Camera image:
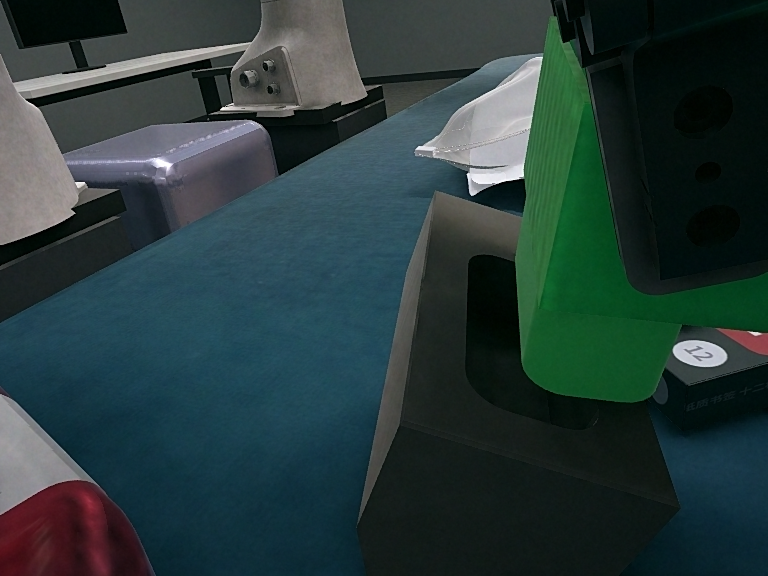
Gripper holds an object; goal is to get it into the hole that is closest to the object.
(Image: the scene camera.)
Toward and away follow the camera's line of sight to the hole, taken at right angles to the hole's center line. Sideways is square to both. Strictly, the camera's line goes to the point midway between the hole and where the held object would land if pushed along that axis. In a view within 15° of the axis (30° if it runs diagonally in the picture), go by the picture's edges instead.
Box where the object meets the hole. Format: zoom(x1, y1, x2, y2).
zoom(400, 190, 740, 530)
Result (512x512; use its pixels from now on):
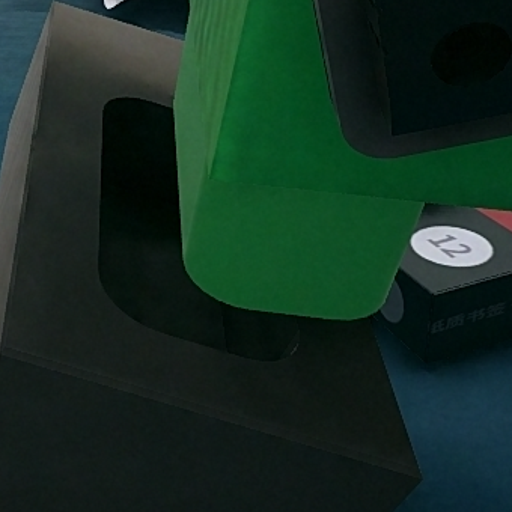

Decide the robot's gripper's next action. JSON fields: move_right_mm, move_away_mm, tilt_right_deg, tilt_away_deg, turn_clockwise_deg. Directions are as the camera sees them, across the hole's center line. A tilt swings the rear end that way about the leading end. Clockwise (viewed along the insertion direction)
{"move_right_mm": -8.5, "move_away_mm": -9.6, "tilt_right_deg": 12, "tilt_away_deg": 7, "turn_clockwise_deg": 0}

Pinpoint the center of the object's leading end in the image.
(265, 183)

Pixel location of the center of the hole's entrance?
(188, 206)

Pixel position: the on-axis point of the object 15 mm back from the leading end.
(286, 104)

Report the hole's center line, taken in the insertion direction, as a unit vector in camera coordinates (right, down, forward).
[-0.26, 0.79, 0.56]

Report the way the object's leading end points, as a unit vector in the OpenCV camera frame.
[-0.02, 0.81, 0.58]

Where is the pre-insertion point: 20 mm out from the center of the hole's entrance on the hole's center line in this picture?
(243, 102)

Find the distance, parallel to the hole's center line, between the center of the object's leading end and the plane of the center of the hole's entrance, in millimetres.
4.7 mm

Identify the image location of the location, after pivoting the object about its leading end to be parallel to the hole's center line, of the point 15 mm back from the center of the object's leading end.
(309, 106)

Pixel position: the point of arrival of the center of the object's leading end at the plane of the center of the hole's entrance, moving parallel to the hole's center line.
(252, 205)
